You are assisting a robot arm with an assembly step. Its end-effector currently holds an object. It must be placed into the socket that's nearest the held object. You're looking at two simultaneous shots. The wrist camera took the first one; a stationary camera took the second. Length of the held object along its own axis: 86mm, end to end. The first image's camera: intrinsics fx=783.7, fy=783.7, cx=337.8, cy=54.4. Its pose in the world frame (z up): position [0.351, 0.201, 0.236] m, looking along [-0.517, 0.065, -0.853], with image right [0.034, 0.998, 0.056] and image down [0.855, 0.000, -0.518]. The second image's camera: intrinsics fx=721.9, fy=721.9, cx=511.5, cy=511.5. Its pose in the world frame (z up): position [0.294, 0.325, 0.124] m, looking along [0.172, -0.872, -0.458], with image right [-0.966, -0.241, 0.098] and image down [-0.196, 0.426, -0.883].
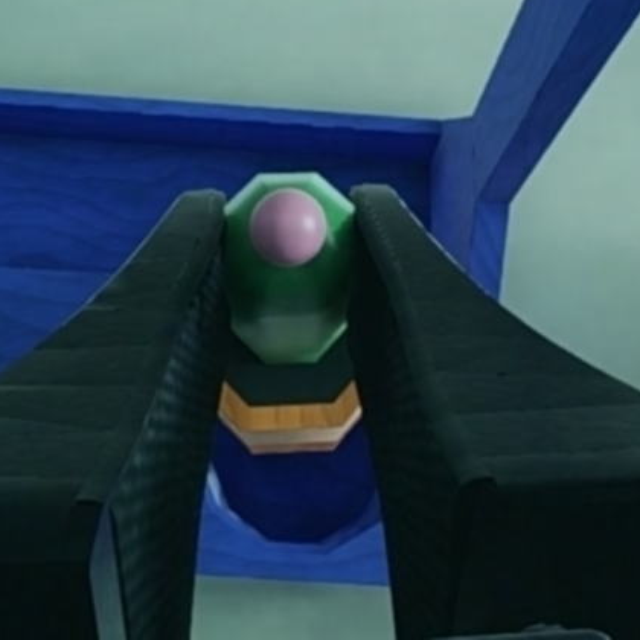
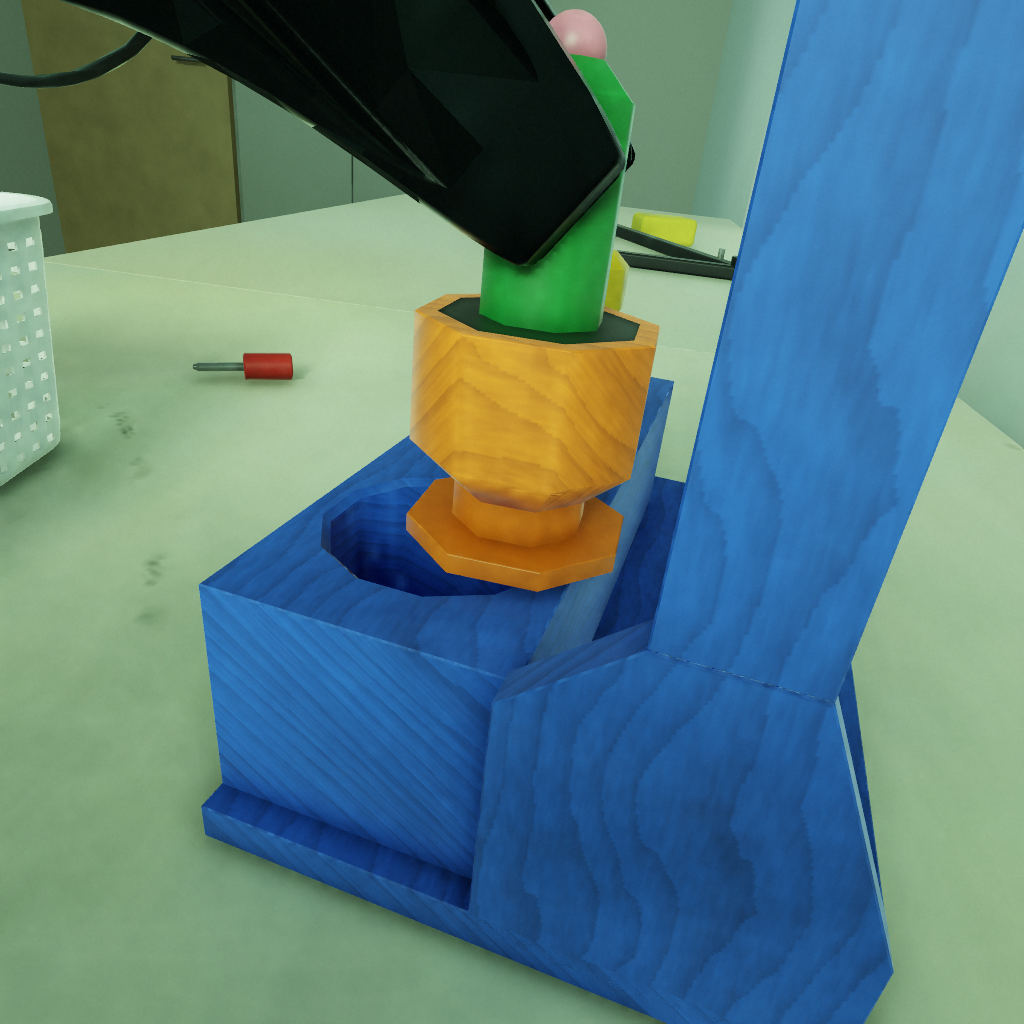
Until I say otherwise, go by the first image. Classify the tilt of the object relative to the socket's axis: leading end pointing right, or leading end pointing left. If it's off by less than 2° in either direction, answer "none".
none
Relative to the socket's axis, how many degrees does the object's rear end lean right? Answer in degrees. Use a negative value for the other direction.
-1
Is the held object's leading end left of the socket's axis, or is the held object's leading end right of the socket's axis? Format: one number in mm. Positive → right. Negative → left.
-3.0
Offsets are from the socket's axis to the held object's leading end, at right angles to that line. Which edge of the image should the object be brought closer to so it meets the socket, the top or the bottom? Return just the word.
bottom
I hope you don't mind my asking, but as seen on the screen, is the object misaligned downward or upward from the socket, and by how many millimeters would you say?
Upward, 14.1 mm
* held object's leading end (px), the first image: [291, 349]
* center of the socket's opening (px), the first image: [303, 421]
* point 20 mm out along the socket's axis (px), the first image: [305, 408]
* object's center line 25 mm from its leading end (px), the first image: [290, 324]
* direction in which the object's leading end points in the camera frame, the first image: [-0.05, 0.52, 0.85]
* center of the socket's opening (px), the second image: [443, 528]
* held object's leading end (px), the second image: [516, 531]
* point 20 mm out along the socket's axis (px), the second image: [449, 434]
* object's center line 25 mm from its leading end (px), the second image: [530, 411]
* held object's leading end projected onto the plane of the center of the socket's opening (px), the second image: [515, 537]
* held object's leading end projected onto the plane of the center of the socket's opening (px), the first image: [291, 350]
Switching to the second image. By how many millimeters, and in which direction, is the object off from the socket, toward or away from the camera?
0.9 mm toward the camera
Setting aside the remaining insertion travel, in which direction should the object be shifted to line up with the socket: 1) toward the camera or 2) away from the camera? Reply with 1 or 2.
2
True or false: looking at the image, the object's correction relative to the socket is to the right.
False
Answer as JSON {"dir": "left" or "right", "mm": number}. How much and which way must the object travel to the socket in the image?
{"dir": "left", "mm": 14.4}
